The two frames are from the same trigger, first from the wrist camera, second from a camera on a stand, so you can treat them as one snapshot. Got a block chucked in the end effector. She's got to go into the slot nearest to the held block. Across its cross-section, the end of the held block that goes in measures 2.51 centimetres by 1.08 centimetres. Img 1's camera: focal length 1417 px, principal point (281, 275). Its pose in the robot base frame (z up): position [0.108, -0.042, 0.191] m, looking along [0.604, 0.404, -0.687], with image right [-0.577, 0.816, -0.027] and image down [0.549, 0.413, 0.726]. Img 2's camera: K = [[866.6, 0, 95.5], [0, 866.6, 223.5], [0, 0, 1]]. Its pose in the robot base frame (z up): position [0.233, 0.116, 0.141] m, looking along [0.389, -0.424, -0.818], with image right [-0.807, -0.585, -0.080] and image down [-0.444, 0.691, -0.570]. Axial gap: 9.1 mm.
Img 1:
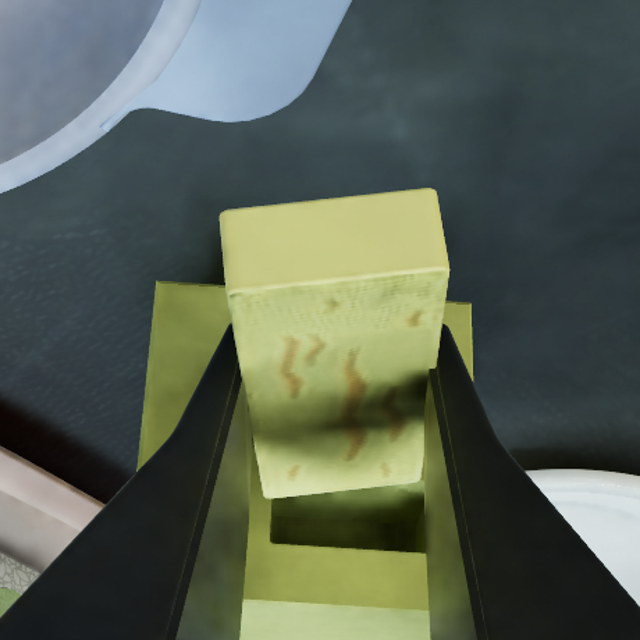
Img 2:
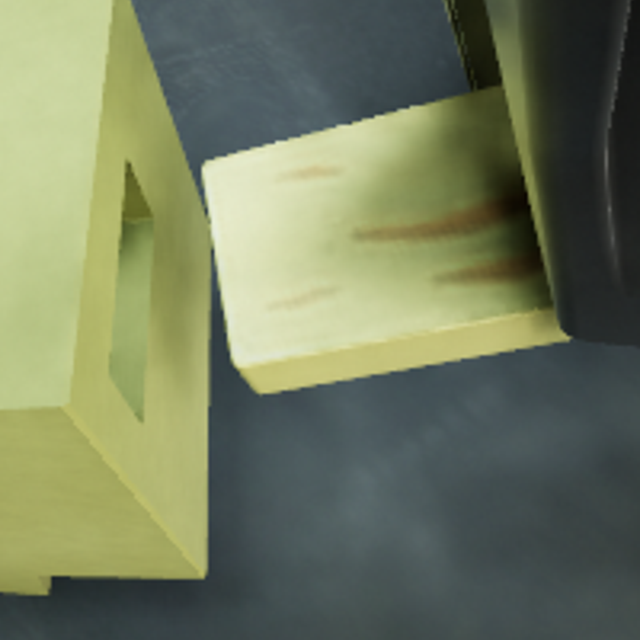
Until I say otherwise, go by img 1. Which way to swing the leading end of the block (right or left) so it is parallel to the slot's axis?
Left
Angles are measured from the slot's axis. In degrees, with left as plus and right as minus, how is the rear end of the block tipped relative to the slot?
+5.0°
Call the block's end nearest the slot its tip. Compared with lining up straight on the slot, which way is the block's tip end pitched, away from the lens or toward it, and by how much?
Away from the lens, 5.6°
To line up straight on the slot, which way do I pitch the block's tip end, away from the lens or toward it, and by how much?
Toward the lens, 5.6°
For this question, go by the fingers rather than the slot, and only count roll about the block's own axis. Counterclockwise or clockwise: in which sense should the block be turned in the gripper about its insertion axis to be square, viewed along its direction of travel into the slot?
Clockwise
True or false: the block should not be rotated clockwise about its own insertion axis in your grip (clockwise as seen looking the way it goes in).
False
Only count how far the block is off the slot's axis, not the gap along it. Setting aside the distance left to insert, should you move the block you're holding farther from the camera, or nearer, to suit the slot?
Nearer
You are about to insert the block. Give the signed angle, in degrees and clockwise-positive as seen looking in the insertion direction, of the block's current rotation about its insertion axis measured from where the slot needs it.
-8.2°
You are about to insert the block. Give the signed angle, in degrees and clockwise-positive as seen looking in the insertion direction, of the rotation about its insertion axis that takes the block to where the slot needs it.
+8.2°
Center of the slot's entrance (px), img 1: (353, 511)
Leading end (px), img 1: (338, 459)
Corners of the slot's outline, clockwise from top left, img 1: (273, 470), (433, 481), (434, 554), (269, 543)
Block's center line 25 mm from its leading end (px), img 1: (337, 402)
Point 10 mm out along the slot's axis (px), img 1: (359, 489)
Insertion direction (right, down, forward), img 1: [-0.07, 0.51, 0.86]
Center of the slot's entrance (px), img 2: (134, 286)
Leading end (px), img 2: (225, 277)
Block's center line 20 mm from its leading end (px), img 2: (407, 237)
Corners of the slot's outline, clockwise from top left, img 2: (126, 155), (154, 218), (142, 426), (108, 375)
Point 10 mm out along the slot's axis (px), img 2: (224, 279)
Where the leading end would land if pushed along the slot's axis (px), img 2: (147, 284)
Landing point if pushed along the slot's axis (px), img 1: (333, 481)
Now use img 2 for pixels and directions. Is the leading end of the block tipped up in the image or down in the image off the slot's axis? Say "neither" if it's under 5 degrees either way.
Down
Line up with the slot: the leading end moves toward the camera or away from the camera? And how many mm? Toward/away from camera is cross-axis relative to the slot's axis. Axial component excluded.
6.2 mm toward
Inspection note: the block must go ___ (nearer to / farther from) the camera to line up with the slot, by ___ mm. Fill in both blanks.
Nearer to, 6.2 mm
